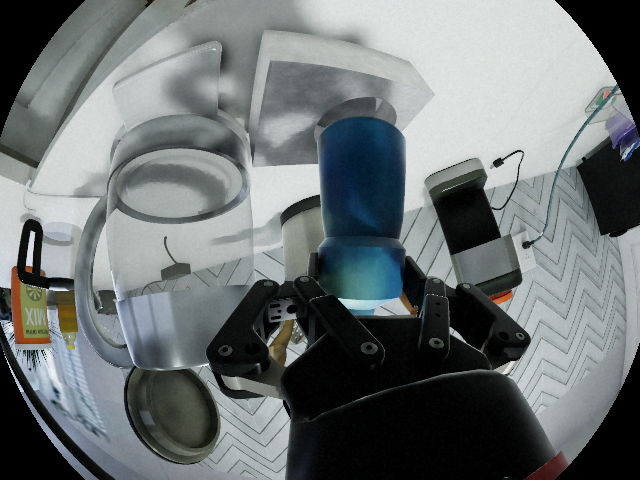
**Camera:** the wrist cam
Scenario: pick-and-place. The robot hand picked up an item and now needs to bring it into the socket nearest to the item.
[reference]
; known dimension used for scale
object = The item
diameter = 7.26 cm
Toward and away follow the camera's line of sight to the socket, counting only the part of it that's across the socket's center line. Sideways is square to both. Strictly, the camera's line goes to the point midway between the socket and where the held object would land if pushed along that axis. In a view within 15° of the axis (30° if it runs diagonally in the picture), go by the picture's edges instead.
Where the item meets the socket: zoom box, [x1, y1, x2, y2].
[250, 20, 560, 330]
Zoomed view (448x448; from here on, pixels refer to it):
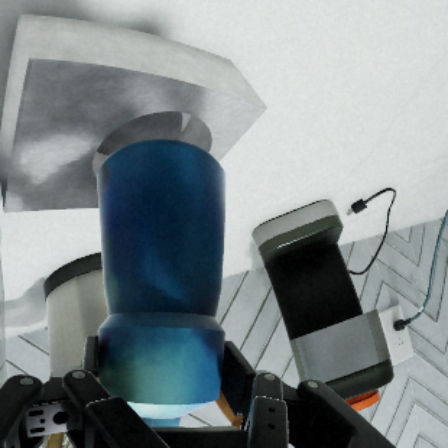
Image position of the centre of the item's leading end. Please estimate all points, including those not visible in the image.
(161, 172)
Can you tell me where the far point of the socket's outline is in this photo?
(166, 186)
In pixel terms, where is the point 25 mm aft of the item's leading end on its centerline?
(162, 211)
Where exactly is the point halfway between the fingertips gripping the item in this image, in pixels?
(158, 351)
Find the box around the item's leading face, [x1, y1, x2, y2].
[101, 138, 221, 198]
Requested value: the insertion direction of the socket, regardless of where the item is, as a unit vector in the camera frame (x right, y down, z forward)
[-0.23, -0.95, 0.23]
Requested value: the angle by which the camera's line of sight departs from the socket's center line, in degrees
53
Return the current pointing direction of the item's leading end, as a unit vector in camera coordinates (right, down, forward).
[0.04, -0.99, 0.09]
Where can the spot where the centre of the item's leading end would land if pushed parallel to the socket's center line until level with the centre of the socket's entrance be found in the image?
(154, 157)
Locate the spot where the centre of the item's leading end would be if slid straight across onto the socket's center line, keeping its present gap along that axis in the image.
(160, 172)
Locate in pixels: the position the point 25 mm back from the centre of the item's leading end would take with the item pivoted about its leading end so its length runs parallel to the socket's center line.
(175, 208)
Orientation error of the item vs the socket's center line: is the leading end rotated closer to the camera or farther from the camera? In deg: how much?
2° closer
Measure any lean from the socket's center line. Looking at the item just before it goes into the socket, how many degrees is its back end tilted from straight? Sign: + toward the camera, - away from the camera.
-2°
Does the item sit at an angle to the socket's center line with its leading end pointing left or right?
right
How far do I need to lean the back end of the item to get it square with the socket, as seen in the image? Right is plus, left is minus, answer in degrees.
18°
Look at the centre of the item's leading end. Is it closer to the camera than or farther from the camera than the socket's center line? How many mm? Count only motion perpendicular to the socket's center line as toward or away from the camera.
1 mm farther
